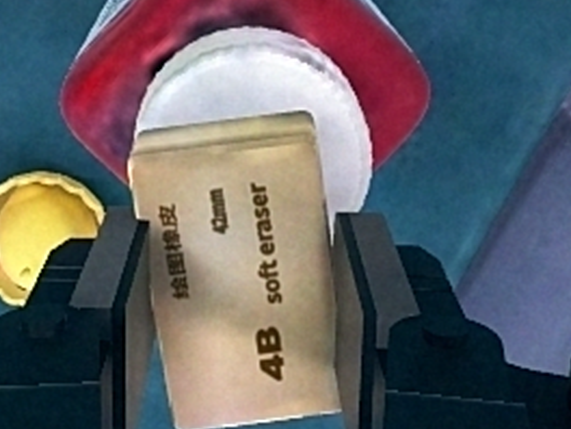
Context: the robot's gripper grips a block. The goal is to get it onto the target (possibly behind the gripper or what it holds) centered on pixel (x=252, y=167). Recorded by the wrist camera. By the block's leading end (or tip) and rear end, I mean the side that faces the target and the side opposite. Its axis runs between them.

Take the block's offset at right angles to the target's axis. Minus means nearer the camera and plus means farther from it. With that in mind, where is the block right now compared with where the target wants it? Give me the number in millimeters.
+9.4 mm

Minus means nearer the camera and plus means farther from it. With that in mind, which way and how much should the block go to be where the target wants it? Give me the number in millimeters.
-9.4 mm

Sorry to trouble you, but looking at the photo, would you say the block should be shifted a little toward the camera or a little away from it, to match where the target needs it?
toward

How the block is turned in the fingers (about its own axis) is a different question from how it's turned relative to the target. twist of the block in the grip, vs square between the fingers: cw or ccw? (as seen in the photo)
ccw

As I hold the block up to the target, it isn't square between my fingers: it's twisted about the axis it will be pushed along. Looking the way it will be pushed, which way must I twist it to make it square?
Clockwise

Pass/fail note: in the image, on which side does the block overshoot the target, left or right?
Left

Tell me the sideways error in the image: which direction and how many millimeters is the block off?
Left, 2.5 mm
